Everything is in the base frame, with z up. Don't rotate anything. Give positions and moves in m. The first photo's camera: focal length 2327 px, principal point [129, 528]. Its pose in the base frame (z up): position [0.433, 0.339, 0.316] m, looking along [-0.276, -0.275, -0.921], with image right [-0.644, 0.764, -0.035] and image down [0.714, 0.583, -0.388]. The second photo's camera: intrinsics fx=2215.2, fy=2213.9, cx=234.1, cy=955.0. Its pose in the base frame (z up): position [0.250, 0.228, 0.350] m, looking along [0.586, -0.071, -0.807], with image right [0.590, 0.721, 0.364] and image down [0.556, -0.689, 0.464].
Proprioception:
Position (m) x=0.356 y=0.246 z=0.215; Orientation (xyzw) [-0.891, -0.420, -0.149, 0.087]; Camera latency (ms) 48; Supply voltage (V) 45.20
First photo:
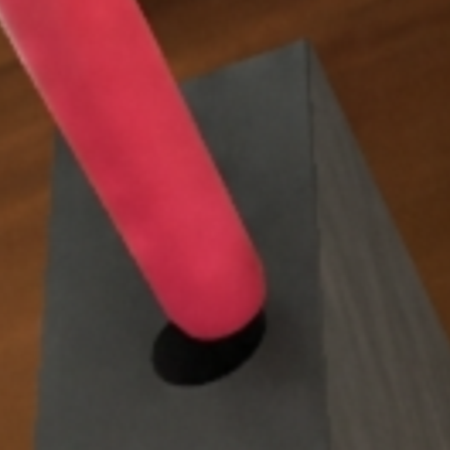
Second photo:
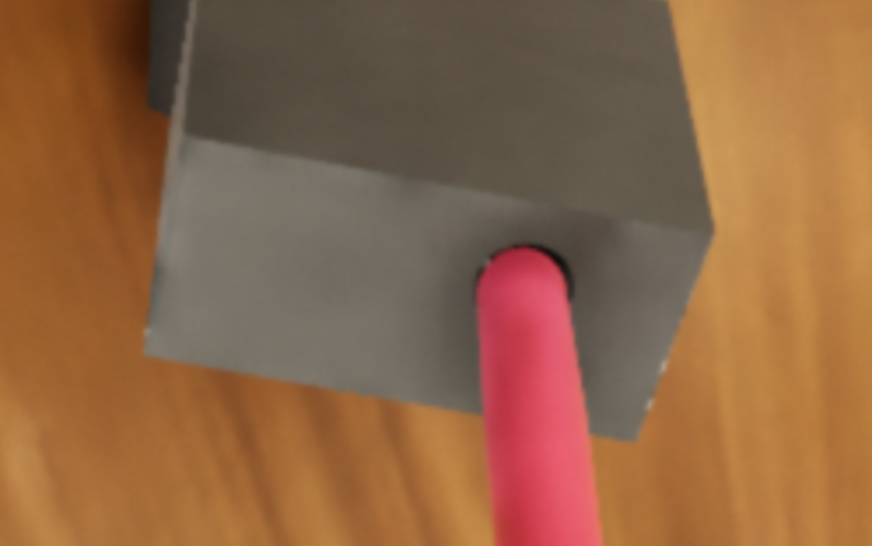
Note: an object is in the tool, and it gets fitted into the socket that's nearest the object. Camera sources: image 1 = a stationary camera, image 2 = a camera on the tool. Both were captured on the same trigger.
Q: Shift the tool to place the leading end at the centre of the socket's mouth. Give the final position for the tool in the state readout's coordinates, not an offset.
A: x=0.358 y=0.246 z=0.213
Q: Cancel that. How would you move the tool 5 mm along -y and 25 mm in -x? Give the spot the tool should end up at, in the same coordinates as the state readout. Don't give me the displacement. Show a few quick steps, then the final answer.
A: Now at x=0.356 y=0.246 z=0.215
Move by x=-0.025 y=-0.005 z=0.000
x: 0.356 - 0.025 = 0.331
y: 0.246 - 0.005 = 0.241
z: 0.215 + 0.000 = 0.215
=> x=0.331 y=0.241 z=0.215
